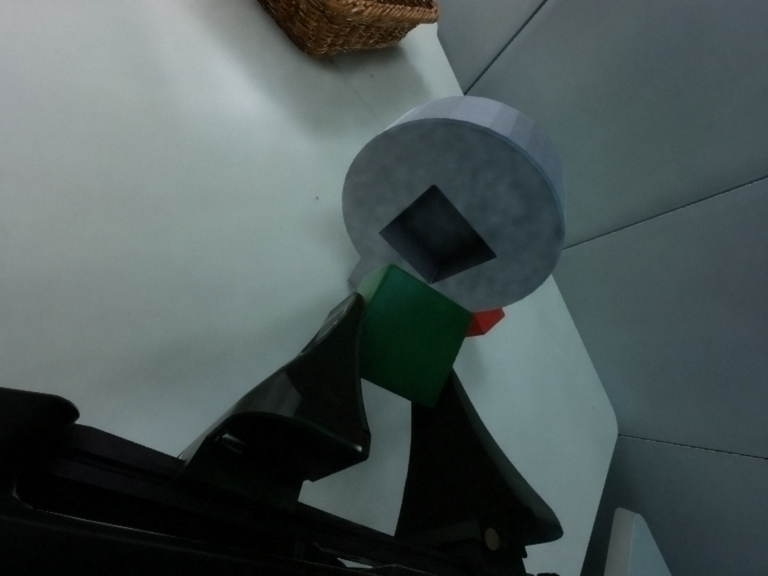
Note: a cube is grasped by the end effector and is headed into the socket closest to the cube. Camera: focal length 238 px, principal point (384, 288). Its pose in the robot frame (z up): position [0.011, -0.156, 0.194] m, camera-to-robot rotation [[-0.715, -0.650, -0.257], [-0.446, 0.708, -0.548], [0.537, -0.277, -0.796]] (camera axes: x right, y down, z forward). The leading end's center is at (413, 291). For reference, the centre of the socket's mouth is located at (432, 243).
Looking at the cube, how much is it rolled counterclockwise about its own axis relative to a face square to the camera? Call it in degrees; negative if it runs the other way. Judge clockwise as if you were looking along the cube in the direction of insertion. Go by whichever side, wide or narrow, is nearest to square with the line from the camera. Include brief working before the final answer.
Across its leading end, its midline runs from (376, 269) to (447, 312)
Square to the camera, that would run from (374, 272) to (454, 311)
So it's rolled about 21° clockwise
So: -21
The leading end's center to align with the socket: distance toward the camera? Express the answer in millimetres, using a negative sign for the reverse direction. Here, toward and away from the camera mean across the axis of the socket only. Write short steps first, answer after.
Leading end at (413, 291), socket at (432, 243)
Gap along the axis ≈ 31.2 mm
Pushed straight in, it lands at (432, 256)
Its miss has a component of 11.0 px away from the camera
Scale that way ≈ 1.21 px/mm
Offset = 11.0 / 1.21 = 9.1 mm
So: +9.1
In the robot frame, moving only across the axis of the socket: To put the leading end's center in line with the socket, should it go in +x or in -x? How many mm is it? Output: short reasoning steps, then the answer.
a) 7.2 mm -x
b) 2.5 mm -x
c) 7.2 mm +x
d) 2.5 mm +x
Move right ≈ -3.7 mm, along [-0.91, 0.00, 0.42]
Move away from the camera ≈ -9.1 mm, along [-0.42, 0.00, -0.91]
x: -3.7 × -0.91 + -9.1 × -0.42 = 7.2 mm
So: c
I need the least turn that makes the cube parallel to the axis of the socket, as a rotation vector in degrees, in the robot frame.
[19, 0, -11]
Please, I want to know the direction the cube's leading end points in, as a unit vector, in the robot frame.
[0.19, -0.93, 0.33]
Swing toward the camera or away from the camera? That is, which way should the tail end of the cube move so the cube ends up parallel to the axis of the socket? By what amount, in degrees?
Toward, 22 degrees
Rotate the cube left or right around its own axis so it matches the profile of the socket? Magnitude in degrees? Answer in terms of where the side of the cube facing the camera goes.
Right, 5 degrees
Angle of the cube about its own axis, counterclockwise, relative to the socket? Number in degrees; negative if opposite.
+5
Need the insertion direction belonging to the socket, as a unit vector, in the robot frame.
[0.00, -1.00, 0.00]
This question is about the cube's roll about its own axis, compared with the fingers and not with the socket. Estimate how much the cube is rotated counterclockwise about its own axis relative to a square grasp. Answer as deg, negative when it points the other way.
+7
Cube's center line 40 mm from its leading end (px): (380, 357)
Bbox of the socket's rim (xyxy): [377, 183, 498, 284]
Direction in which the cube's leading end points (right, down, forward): [0.46, -0.87, 0.20]
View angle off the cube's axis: 76 degrees
